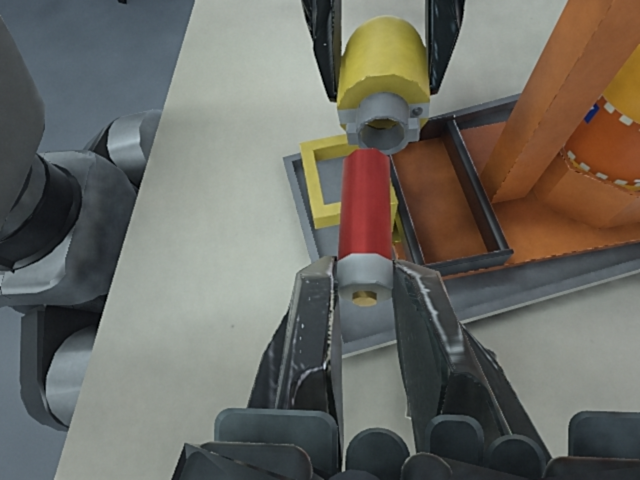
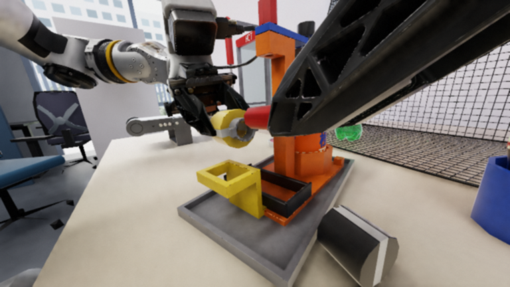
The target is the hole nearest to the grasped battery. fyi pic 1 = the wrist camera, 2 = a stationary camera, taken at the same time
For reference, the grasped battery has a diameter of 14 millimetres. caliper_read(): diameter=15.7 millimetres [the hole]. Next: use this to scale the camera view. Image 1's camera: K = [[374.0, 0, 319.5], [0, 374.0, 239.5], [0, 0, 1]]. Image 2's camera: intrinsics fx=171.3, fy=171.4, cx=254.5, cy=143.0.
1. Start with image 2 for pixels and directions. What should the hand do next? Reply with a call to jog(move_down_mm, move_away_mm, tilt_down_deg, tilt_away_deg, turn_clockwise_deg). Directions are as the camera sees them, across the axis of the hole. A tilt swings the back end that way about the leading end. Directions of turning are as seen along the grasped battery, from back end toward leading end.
jog(9.1, 7.2, 1, -1, 0)
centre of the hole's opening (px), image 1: x=382, y=137
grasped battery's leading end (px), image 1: x=366, y=163
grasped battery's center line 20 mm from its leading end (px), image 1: x=365, y=216
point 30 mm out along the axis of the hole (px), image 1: x=381, y=205
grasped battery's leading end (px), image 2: x=252, y=117
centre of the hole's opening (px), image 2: x=245, y=129
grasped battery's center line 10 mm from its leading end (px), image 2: x=260, y=117
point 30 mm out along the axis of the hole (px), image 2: x=267, y=132
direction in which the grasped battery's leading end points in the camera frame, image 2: [-0.55, -0.11, 0.83]
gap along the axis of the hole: 21.5 mm
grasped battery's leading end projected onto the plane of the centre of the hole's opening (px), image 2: x=238, y=117
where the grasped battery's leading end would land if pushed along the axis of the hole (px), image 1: x=368, y=114

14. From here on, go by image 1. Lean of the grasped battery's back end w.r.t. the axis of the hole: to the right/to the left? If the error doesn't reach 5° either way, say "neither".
neither
